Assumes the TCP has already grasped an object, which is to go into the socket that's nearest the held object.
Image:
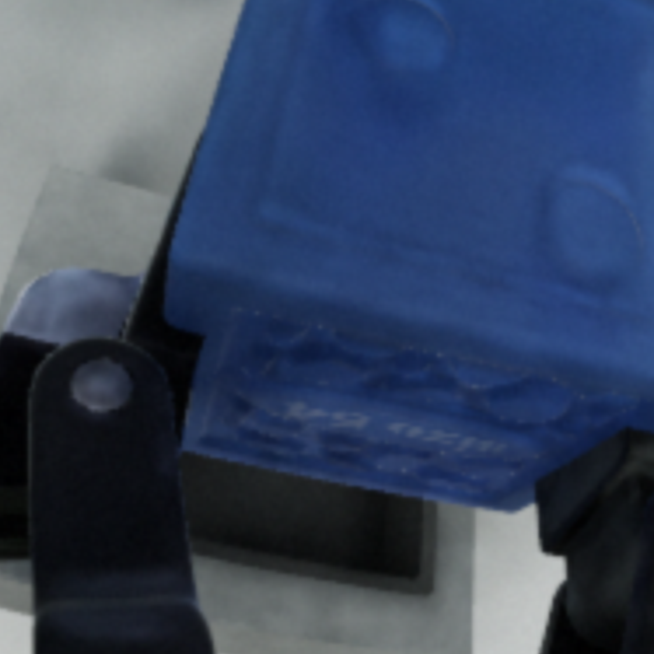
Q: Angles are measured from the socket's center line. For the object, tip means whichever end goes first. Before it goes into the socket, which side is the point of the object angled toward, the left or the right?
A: It's angled toward the right.

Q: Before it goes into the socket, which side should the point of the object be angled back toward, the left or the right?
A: It should be angled back toward the left.

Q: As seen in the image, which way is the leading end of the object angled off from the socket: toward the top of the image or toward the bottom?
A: top

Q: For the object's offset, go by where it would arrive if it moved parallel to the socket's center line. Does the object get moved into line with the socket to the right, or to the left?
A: right

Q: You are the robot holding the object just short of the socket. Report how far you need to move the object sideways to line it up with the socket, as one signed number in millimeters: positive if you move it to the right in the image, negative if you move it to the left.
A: +1 mm

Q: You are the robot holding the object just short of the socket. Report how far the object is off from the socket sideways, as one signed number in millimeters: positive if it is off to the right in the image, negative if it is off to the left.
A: -1 mm
